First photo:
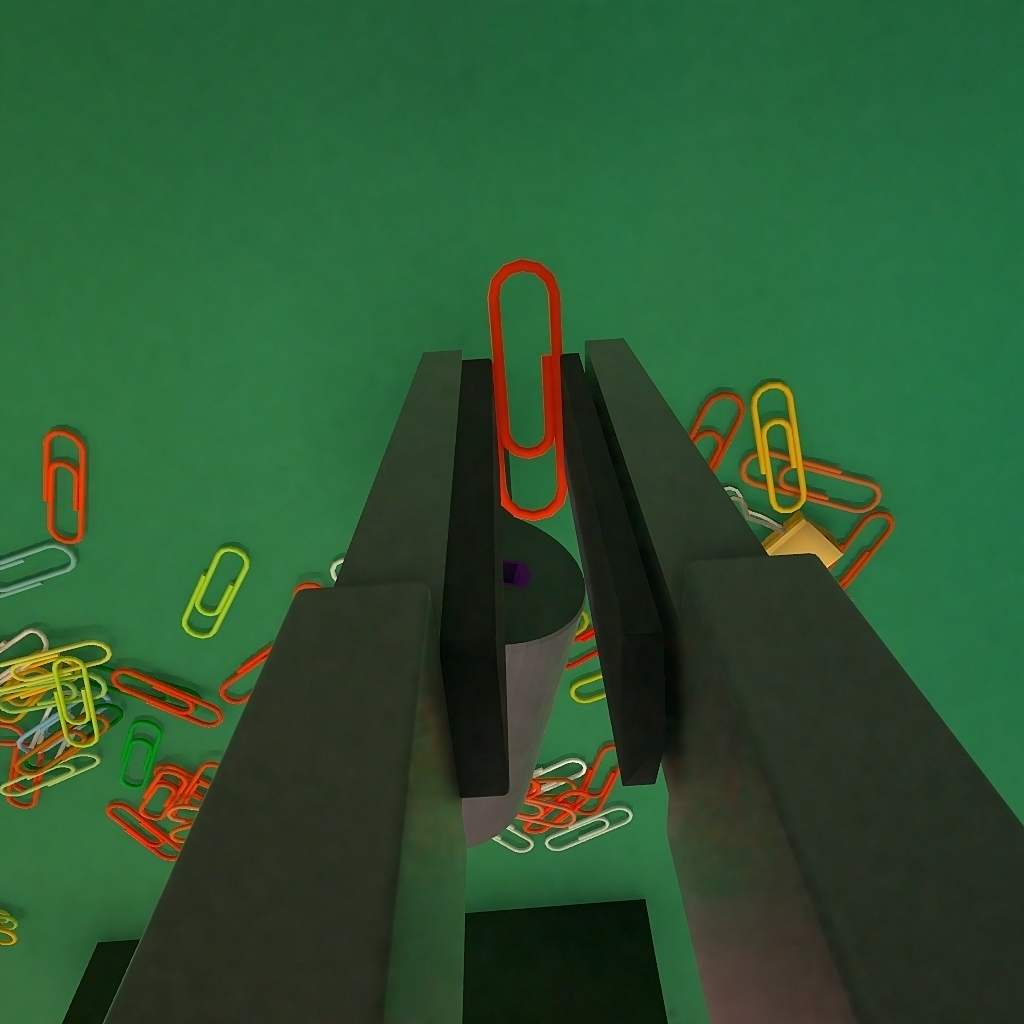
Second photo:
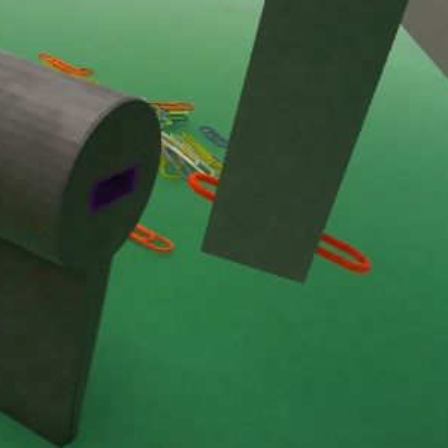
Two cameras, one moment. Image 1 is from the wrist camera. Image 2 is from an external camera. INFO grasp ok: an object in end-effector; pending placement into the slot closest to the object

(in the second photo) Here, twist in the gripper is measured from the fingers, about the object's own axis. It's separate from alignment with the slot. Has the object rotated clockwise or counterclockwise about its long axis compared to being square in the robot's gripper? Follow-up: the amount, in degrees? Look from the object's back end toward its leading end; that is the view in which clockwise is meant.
clockwise, 7°

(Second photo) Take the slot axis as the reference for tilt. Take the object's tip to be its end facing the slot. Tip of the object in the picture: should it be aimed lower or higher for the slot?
lower

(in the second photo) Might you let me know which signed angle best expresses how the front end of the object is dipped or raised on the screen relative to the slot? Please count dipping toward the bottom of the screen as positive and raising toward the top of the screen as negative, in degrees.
-5°

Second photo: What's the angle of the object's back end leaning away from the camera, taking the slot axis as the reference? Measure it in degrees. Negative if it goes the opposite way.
18

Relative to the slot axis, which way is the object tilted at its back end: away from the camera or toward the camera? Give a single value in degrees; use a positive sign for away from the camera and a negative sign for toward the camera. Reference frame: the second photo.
18

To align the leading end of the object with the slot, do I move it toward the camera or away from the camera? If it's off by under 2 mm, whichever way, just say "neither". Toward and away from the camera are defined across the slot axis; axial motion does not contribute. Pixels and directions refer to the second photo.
away

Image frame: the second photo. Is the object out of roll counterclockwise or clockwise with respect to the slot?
clockwise

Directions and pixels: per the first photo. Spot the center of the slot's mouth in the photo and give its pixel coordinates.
(477, 567)

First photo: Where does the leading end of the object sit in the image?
(534, 520)

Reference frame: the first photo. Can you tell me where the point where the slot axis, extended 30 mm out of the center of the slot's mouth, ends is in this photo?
(521, 348)

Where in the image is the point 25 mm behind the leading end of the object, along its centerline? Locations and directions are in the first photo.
(518, 287)

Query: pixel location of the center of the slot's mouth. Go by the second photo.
(114, 187)

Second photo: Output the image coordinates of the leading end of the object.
(187, 176)

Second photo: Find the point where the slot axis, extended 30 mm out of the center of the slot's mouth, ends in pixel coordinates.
(292, 260)

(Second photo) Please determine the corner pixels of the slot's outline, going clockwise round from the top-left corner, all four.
(96, 184), (135, 166), (131, 190), (92, 210)

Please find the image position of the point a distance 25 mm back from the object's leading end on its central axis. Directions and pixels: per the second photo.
(352, 257)

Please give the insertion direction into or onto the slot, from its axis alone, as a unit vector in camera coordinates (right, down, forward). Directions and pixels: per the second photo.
[-0.86, -0.35, 0.37]

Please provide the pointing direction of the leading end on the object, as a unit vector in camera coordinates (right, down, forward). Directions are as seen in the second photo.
[-0.89, -0.44, 0.06]

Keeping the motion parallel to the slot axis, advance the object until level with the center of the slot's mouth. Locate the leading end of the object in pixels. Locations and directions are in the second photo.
(106, 145)

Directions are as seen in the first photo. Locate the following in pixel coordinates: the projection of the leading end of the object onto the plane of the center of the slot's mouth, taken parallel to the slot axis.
(511, 614)

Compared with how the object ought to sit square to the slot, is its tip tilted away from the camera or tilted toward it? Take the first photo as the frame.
Toward it

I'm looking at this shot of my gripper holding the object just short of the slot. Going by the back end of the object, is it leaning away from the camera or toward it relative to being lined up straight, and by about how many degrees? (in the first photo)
Away from the camera, 11°

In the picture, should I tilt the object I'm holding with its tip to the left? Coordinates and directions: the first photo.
Yes
